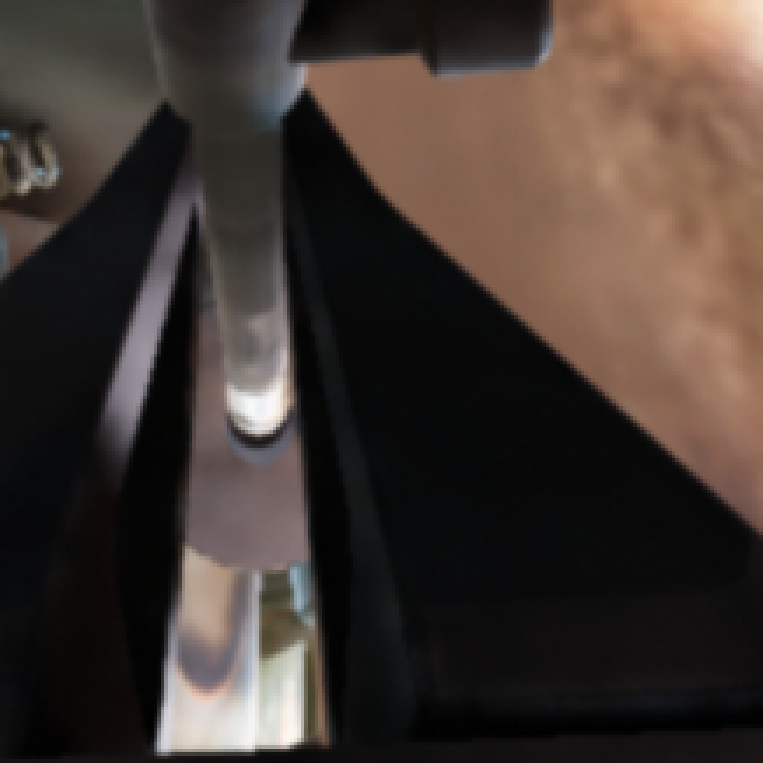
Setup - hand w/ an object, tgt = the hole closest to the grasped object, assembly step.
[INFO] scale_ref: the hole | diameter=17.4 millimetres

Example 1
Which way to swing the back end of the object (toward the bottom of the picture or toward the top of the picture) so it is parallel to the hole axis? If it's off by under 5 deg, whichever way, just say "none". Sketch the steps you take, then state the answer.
Leading end at (258, 402)
50 mm back along its center line: (252, 327)
If it were straight, that would be at (265, 433)
The difference has a component of 105.4 px toward the top of the picture
At about 6.5 px/mm, that's 105.4 / 6.5 = 16.2 mm
Its back end leans asin(16.2 / 50) = 19° that way, so its leading end points toward the bottom of the picture
Answer: down
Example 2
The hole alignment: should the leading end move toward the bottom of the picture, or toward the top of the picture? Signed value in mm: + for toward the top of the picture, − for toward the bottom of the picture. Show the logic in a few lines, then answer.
Leading end at (258, 402), hole at (260, 423)
Gap along the axis ≈ 29.0 mm
Pushed straight in, it lands at (256, 390)
Its miss has a component of 32.8 px toward the top of the picture
Scale that way ≈ 4.59 px/mm
Offset = 32.8 / 4.59 = 7.1 mm
Answer: -7.1
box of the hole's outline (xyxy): [225, 383, 295, 464]
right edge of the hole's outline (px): (295, 423)
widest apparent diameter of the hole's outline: 82 px
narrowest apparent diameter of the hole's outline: 70 px
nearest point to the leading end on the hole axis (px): (263, 440)
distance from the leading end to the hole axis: 7.2 mm
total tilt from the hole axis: 19 deg
